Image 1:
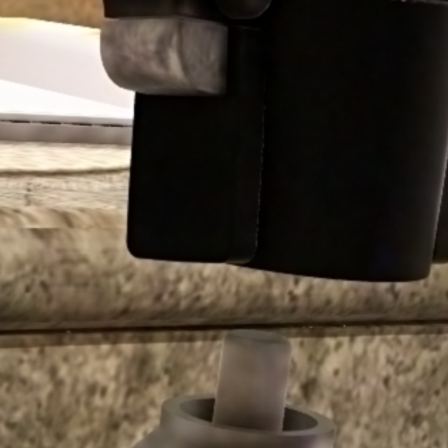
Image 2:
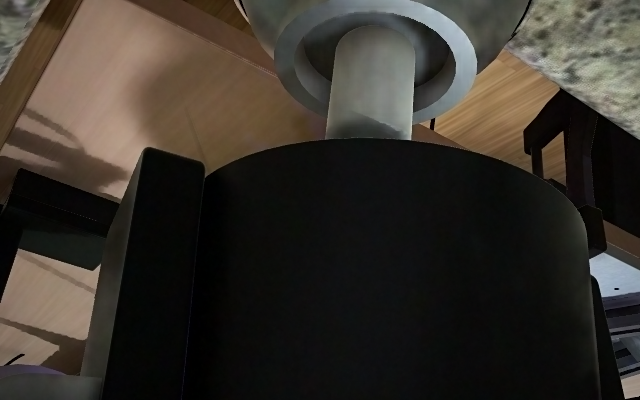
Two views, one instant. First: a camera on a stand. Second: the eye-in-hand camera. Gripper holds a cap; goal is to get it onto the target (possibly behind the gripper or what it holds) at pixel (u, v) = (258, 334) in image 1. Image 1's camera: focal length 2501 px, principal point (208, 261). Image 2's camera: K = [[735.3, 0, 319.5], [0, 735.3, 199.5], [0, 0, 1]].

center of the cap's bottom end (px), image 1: (280, 253)
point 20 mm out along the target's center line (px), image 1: (272, 219)
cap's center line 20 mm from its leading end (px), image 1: (296, 138)
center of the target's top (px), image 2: (367, 147)
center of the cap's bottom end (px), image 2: (378, 245)
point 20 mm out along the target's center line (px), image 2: (355, 280)
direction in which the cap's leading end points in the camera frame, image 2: [0.09, -0.87, 0.48]
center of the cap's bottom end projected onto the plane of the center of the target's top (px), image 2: (385, 155)
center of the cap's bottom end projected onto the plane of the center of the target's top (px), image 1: (270, 334)
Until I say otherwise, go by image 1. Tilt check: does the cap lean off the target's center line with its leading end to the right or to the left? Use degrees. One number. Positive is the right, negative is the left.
-1
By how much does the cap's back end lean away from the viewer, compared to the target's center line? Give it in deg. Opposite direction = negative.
1
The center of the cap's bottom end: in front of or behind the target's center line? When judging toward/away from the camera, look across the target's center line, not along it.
behind
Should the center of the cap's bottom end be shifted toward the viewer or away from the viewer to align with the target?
toward
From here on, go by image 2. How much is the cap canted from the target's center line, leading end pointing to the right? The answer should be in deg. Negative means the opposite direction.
-1
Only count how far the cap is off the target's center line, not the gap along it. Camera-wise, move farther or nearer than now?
Nearer
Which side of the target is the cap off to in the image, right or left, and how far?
Right, 3 mm
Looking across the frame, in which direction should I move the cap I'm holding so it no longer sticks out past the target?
To the left.
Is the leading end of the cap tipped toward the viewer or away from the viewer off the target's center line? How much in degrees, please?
1° toward
